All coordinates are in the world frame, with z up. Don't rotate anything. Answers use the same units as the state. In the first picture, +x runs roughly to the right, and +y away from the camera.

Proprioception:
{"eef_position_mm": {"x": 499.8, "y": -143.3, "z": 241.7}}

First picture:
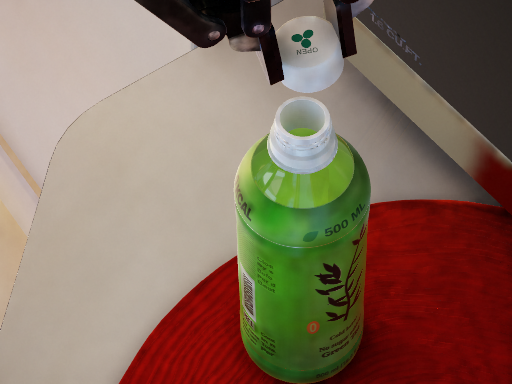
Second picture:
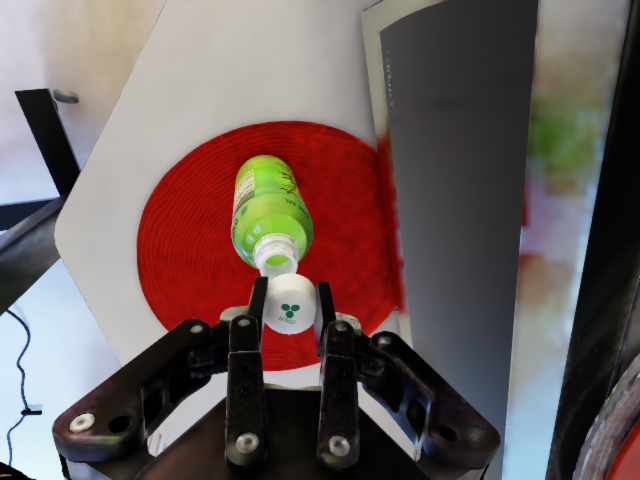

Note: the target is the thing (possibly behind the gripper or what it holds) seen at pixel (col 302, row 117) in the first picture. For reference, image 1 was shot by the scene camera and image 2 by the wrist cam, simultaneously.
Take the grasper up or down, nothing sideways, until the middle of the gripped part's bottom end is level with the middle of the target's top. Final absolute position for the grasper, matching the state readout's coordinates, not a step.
{"x": 499.8, "y": -143.3, "z": 208.0}
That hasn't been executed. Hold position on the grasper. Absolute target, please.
{"x": 499.8, "y": -143.3, "z": 241.7}
